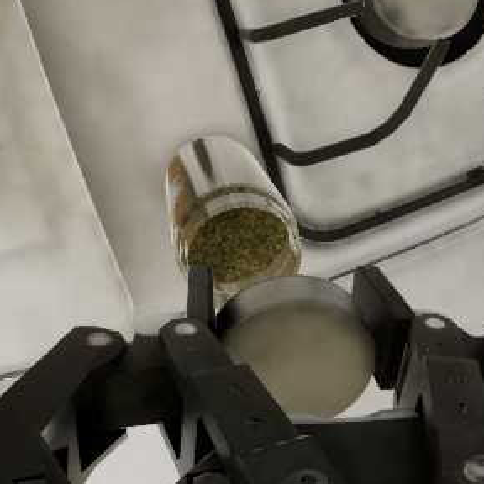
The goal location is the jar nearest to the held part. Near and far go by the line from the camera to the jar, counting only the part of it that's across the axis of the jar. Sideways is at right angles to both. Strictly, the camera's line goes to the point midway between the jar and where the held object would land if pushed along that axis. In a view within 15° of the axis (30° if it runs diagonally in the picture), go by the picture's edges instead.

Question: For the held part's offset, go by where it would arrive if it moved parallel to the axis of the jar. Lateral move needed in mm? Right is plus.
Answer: -4 mm
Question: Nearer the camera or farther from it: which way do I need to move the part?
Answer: Nearer the camera.
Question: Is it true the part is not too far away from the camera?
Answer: No
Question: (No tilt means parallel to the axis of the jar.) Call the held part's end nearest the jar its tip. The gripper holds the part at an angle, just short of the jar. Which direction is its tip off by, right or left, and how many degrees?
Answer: Right, 5.4 degrees
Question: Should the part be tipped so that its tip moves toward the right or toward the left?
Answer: Its tip should move toward the left.
